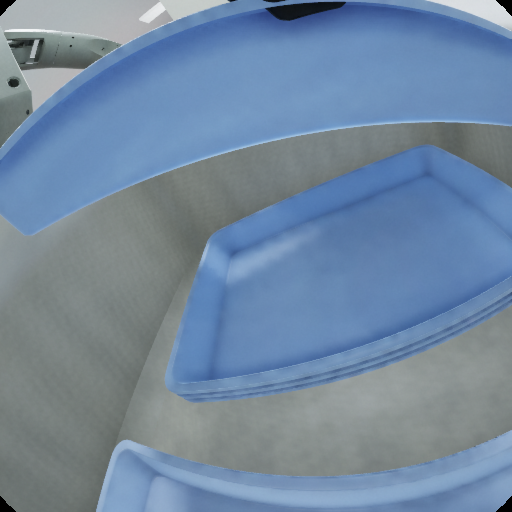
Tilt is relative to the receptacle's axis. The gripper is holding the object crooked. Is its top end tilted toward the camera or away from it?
away
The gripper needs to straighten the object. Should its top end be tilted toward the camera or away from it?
toward
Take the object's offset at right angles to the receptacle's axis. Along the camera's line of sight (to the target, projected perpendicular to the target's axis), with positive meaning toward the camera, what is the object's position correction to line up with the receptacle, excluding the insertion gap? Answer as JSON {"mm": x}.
{"mm": -7.9}
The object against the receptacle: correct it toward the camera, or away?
away
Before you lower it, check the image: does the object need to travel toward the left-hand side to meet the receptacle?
No
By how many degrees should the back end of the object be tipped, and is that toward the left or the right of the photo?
13°, toward the left.
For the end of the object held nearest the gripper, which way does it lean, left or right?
right
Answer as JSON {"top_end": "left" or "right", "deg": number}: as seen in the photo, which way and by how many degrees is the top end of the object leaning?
{"top_end": "right", "deg": 13}
